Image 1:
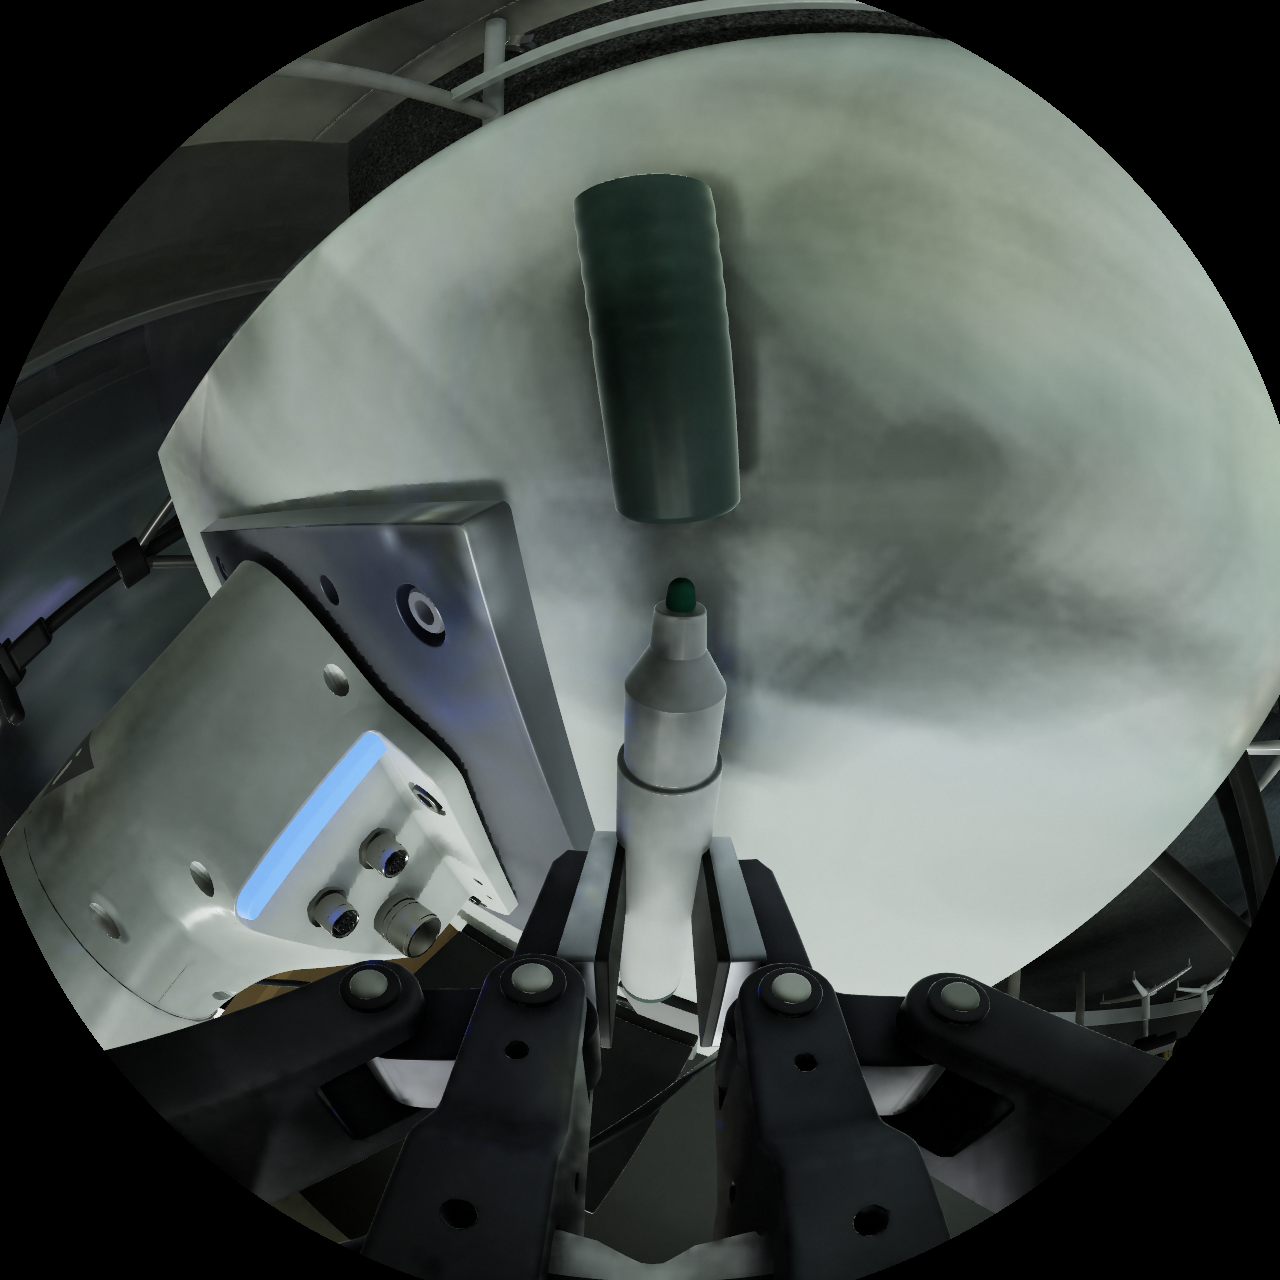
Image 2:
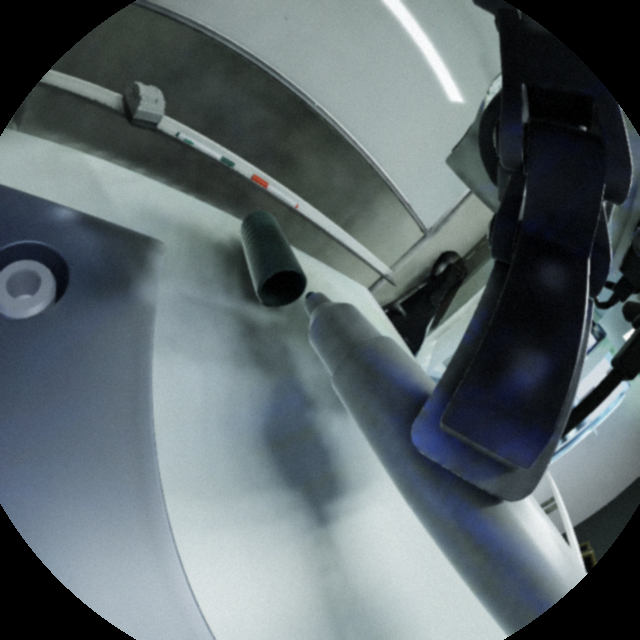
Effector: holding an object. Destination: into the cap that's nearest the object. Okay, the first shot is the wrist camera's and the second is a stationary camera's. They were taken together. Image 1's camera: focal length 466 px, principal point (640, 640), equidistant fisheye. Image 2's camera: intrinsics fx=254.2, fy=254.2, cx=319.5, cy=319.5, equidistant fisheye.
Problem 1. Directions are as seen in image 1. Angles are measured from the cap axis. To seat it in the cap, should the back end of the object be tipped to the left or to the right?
right
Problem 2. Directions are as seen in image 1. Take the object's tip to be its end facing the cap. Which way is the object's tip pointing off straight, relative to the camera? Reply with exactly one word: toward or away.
away
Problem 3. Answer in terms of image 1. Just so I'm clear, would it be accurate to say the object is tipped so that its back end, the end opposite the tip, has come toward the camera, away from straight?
Yes
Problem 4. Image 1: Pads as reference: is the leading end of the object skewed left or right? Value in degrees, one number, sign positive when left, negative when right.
-1
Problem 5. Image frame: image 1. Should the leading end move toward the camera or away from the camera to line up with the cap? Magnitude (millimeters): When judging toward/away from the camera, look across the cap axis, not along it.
away, 6.8 mm
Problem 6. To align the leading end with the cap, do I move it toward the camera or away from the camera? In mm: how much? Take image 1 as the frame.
away, 6.8 mm
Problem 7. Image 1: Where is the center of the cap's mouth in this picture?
(677, 503)
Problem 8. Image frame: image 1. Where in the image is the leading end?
(682, 578)
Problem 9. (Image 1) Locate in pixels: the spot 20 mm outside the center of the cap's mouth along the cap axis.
(687, 625)
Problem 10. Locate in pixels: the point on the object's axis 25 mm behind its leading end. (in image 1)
(671, 732)
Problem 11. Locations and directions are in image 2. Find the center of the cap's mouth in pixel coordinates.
(283, 289)
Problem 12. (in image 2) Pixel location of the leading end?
(309, 294)
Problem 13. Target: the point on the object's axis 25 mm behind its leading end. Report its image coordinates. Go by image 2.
(352, 350)
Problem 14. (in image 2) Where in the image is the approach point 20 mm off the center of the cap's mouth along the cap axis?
(303, 336)
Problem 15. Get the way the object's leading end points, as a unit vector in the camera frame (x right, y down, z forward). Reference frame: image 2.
[-0.44, -0.59, 0.68]
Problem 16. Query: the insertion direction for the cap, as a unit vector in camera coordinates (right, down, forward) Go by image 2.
[-0.36, -0.74, 0.57]
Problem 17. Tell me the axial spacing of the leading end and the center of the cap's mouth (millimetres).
8.2 mm
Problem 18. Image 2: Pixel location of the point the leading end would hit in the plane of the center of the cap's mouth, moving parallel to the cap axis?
(300, 277)
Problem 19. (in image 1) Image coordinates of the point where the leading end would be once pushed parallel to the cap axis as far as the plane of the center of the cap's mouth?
(677, 520)
